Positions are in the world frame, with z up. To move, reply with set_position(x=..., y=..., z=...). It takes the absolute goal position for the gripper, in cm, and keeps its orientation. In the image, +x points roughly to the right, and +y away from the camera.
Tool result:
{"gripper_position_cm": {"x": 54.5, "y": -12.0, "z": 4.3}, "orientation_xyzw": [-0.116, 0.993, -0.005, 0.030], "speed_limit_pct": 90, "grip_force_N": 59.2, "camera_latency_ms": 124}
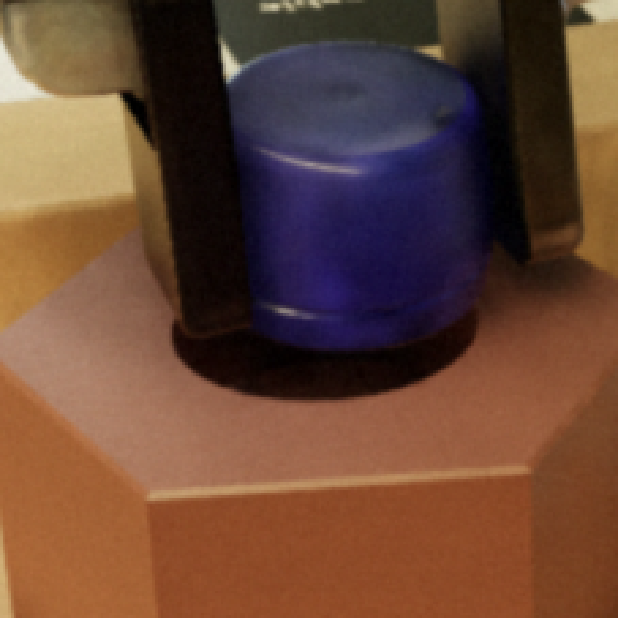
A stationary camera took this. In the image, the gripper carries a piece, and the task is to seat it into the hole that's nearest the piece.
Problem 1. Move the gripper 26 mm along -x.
set_position(x=51.9, y=-12.0, z=4.3)

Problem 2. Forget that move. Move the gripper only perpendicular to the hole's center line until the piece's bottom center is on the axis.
set_position(x=54.2, y=-12.7, z=4.3)
